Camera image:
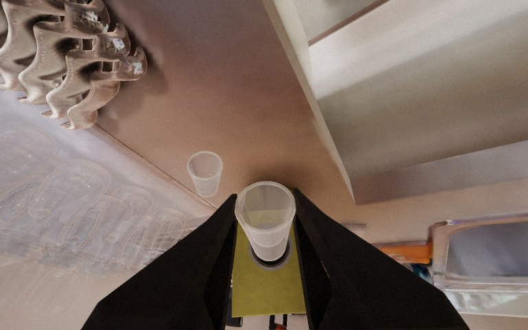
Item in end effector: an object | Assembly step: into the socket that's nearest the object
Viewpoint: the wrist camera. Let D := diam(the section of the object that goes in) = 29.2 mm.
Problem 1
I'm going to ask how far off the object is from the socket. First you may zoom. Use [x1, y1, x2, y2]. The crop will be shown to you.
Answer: [210, 210, 320, 320]
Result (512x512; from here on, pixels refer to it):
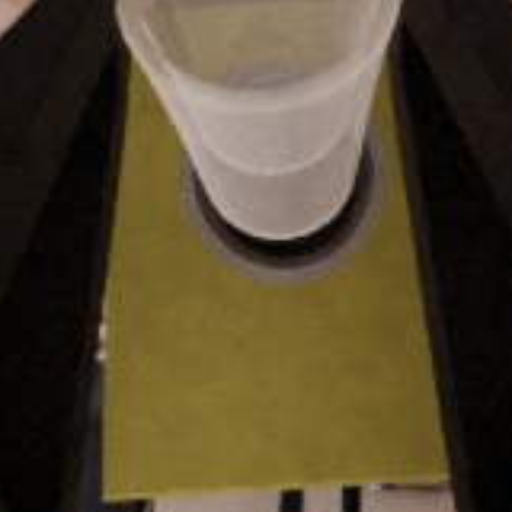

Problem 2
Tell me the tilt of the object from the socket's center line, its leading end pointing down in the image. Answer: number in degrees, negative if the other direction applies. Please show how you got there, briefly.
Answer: Leading end at [279, 159]
30 mm back along its center line: [267, 62]
If it were straight, that would be at [276, 149]
The difference has a component of 88.7 px up in the image
At about 8.08 px/mm, that's 88.7 / 8.08 = 11.0 mm
Its rear end leans asin(11.0 / 30) = 22° that way, so its leading end points down in the image
Answer: +22

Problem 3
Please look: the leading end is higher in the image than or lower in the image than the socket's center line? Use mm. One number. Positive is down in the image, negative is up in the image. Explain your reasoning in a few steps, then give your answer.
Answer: Leading end at [279, 159], socket at [282, 166]
Gap along the axis ≈ 9.9 mm
Pushed straight in, it lands at [279, 162]
Its miss has a component of 4.1 px up in the image
Scale that way ≈ 6.47 px/mm
Offset = 4.1 / 6.47 = 0.6 mm
Answer: -0.6

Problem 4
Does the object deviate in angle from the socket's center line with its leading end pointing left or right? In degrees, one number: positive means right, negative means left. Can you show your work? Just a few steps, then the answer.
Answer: Leading end at [279, 159]
30 mm back along its center line: [267, 62]
If it were straight, that would be at [276, 149]
The difference has a component of 7.9 px left
At about 7.65 px/mm, that's 7.9 / 7.65 = 1.0 mm
Its rear end leans asin(1.0 / 30) = 2° that way, so its leading end points right
Answer: +2

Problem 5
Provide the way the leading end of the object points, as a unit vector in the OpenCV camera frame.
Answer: [0.07, 0.72, 0.69]
